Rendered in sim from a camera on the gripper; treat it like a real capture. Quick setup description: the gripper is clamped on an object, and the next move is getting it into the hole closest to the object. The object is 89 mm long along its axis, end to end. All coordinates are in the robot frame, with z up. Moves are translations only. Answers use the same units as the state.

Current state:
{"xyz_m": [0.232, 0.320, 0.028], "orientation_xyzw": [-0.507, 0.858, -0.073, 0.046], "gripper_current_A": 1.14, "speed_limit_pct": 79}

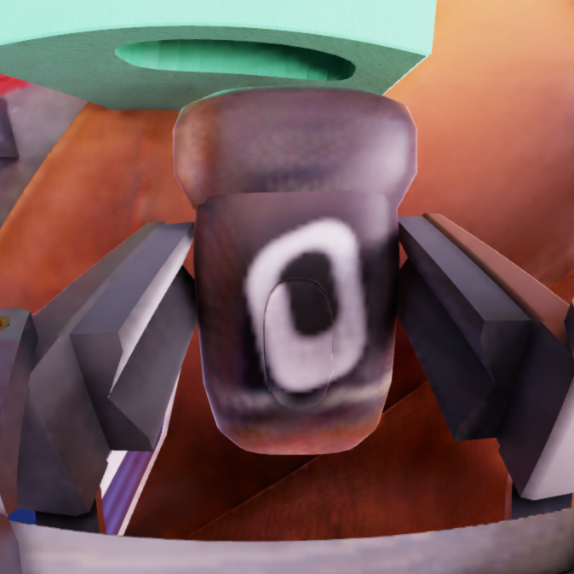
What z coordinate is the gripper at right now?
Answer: 0.028 m
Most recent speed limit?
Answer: 79%
